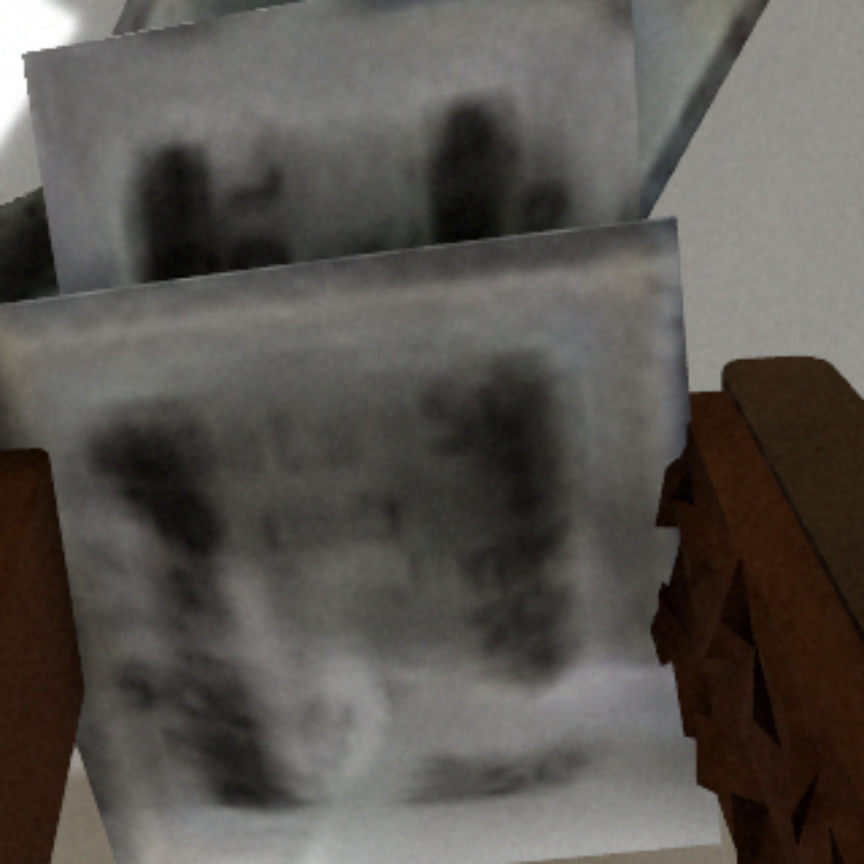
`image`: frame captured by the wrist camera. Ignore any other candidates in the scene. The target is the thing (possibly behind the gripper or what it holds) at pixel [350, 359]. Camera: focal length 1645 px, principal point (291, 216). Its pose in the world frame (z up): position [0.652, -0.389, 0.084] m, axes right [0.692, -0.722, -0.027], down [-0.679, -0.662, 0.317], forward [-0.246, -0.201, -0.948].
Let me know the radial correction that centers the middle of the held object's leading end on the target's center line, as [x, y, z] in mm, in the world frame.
[4.3, 4.9, 0.0]
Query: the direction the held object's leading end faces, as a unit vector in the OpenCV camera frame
[0.01, -0.44, 0.90]
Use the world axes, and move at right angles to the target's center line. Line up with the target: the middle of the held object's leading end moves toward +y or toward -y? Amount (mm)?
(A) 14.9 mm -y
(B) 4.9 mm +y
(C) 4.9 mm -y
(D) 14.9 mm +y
B
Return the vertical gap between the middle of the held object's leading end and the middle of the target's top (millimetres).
6.7 mm
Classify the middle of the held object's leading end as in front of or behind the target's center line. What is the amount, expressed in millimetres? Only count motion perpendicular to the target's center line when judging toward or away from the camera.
behind, 6.5 mm
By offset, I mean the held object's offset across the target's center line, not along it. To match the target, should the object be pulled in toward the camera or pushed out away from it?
Pulled in
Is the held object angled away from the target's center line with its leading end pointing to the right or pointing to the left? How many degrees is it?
left, 1°
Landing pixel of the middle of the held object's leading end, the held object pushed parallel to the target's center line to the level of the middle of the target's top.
(361, 493)
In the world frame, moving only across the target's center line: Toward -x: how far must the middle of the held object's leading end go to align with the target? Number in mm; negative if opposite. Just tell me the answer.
-4.3
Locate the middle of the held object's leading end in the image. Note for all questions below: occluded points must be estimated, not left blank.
(363, 571)
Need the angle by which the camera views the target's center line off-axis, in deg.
23°
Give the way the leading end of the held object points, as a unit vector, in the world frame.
[0.08, 0.11, -0.99]
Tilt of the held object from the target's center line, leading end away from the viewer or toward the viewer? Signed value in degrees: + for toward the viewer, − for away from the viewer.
8
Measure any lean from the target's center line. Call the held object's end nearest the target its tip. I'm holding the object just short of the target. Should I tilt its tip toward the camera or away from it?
Away from the camera.
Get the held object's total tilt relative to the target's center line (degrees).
8°
